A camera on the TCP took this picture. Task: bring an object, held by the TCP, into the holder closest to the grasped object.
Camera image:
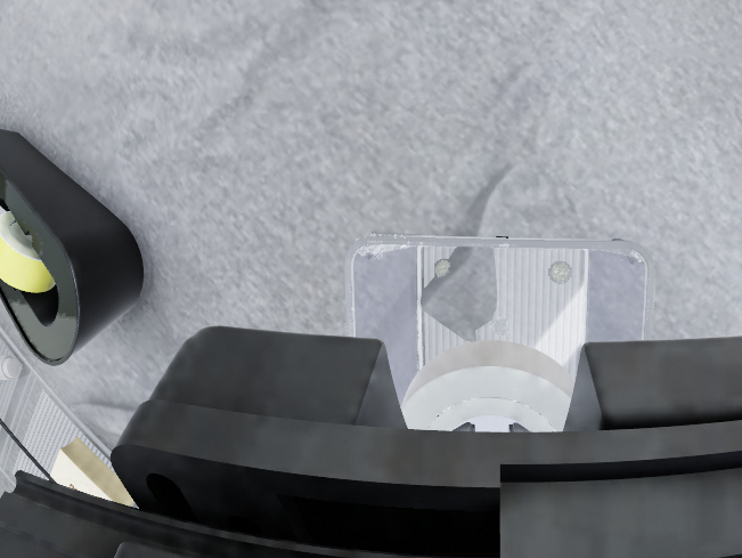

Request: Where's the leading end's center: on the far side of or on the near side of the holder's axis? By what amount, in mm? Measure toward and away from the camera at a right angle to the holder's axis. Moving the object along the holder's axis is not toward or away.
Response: 0.5 mm to the far side
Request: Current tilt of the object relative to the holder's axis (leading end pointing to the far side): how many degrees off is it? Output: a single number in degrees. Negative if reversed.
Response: -4.0
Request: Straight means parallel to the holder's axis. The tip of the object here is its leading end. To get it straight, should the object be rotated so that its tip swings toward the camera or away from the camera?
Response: Away from the camera
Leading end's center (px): (494, 422)
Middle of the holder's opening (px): (497, 389)
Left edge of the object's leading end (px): (402, 414)
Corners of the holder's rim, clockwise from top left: (350, 242), (648, 248), (629, 504), (365, 498)
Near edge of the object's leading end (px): (500, 339)
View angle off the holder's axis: 23.0°
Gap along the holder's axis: 24.7 mm
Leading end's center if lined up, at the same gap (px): (494, 421)
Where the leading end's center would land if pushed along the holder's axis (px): (496, 390)
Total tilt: 4.0°
